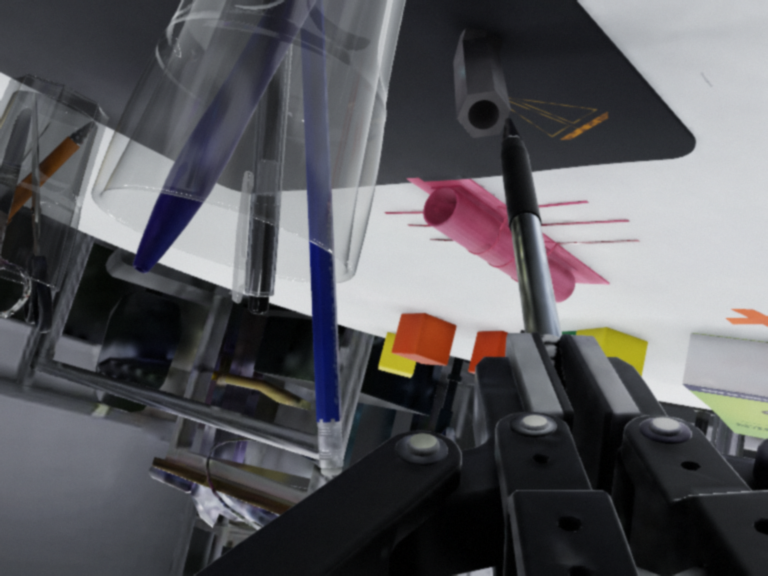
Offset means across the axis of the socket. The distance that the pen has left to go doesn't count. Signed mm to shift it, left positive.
7.7 mm
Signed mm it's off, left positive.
-7.7 mm
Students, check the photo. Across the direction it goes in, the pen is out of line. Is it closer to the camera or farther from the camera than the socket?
Farther
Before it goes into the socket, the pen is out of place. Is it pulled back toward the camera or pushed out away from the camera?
Pushed out
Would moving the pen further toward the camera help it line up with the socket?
Yes
